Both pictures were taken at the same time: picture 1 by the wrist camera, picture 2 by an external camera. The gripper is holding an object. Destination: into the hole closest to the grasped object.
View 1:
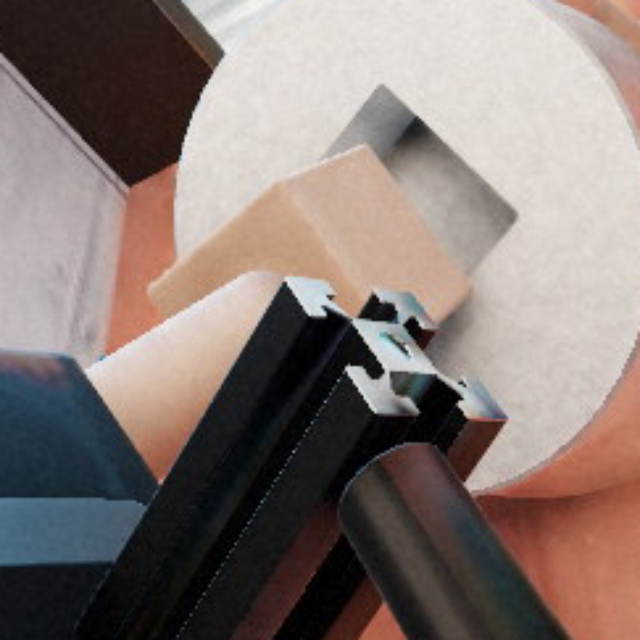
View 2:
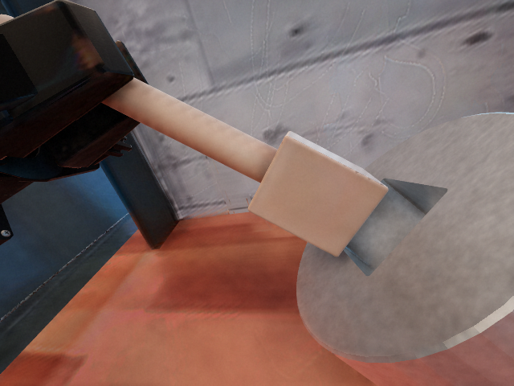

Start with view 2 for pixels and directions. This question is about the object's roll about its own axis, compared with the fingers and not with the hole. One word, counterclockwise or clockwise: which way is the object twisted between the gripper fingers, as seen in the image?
clockwise
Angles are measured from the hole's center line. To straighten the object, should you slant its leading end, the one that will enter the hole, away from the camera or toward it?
away
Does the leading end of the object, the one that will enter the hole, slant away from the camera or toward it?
toward
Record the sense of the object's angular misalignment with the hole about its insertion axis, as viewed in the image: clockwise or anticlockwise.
clockwise
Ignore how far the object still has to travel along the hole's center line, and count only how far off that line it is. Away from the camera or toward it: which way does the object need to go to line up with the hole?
toward
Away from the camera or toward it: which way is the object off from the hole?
away
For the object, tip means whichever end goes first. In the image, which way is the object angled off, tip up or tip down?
Tip up
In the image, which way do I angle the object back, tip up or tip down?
Tip down
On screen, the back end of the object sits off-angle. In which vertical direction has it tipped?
Down
